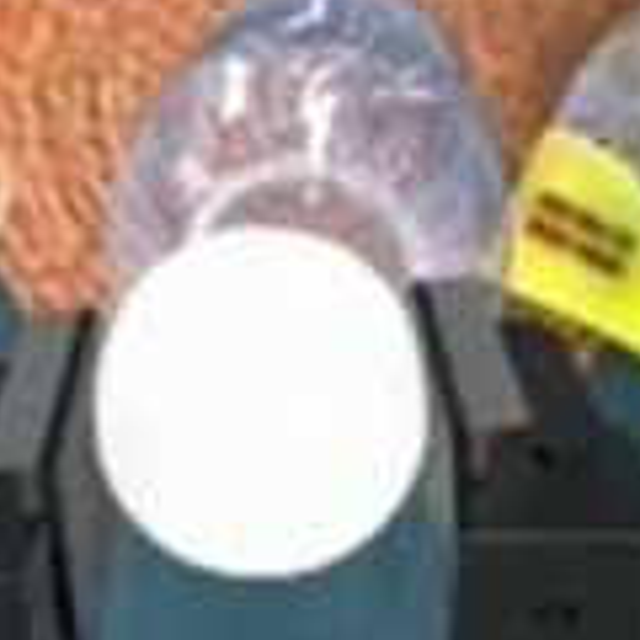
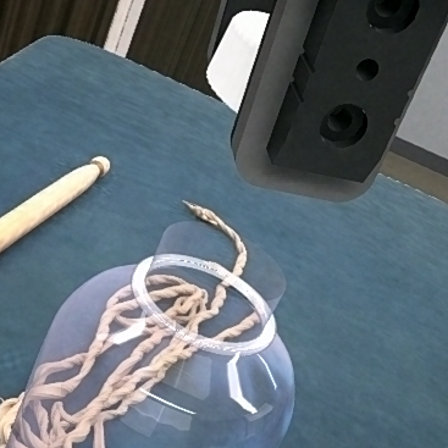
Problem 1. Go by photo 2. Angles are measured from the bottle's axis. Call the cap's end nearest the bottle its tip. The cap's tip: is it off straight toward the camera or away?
Away, by 2°.
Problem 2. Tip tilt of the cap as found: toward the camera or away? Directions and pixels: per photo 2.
As found, the tip is tilted 2° away from the camera.
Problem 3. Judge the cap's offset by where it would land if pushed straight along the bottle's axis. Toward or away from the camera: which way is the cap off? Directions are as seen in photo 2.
Away from the camera
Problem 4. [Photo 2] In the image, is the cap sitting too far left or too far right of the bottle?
Left
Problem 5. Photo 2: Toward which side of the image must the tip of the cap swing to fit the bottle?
Right
